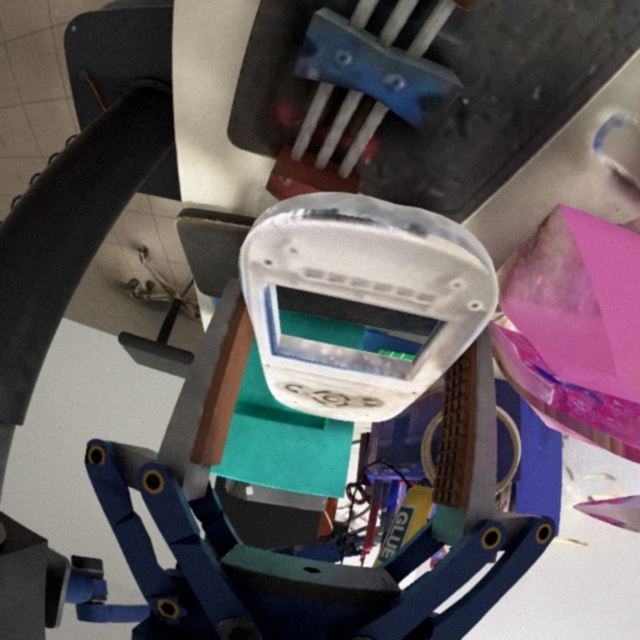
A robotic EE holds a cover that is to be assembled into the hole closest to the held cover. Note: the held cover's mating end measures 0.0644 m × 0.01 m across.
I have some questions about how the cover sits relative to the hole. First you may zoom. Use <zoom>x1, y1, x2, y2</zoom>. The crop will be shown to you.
<zoom>220, 130, 560, 470</zoom>
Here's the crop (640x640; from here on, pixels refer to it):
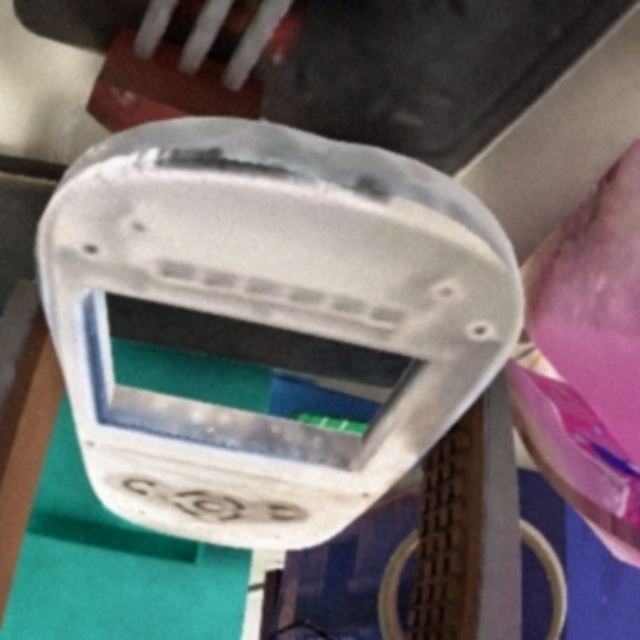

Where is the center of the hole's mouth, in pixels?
[92, 524]

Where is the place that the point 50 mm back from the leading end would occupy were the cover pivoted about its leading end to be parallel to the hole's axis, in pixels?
[234, 482]

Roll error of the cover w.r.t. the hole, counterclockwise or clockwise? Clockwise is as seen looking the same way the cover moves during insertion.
clockwise

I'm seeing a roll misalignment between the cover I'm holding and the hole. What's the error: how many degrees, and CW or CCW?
2.0° CW

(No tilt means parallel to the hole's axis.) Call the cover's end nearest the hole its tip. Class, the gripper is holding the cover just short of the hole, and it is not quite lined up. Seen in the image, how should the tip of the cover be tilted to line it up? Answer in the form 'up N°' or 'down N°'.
up 5.6°

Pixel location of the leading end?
[209, 528]

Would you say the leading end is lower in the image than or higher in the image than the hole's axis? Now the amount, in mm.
lower, 1.0 mm

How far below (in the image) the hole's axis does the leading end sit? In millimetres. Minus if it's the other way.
1.0

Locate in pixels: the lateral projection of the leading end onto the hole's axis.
[91, 522]

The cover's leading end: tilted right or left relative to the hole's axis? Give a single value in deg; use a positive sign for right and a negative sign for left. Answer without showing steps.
0.4

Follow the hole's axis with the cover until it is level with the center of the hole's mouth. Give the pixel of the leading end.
[207, 531]
